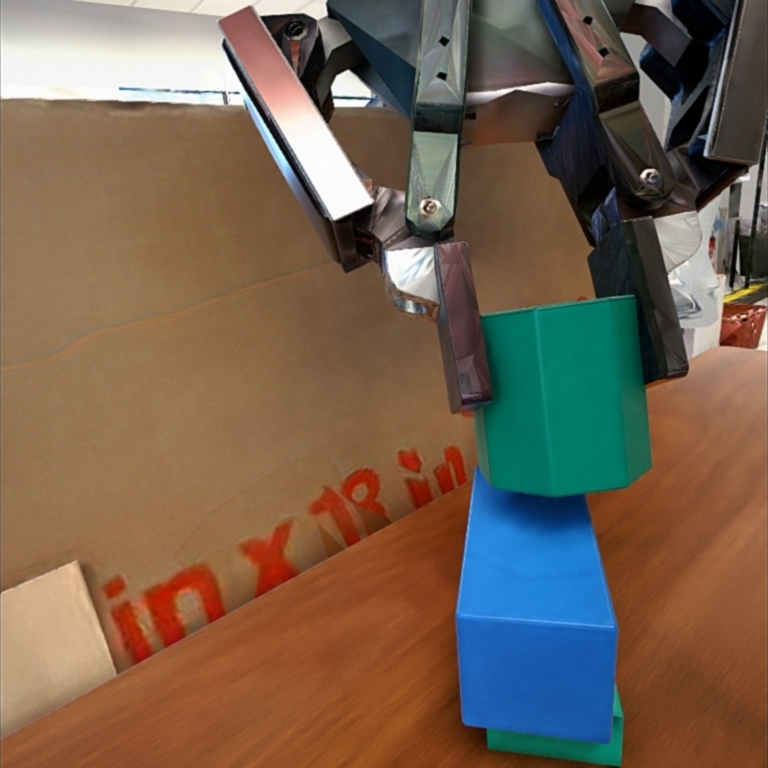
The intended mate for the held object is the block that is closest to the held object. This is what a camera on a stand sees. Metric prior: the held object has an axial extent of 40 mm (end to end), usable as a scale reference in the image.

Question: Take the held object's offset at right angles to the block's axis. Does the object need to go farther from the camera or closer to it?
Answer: Closer to the camera, by 11 mm.
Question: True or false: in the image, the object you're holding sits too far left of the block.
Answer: False
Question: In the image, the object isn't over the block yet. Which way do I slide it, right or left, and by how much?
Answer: Left, 7 mm
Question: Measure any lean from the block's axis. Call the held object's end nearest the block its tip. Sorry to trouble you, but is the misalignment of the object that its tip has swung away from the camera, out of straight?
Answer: No
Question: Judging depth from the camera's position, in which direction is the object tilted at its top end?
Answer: Away from the camera's position
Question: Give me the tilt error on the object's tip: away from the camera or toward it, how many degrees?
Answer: Toward the camera, 13°
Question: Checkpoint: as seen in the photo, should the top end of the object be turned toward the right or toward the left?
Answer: right
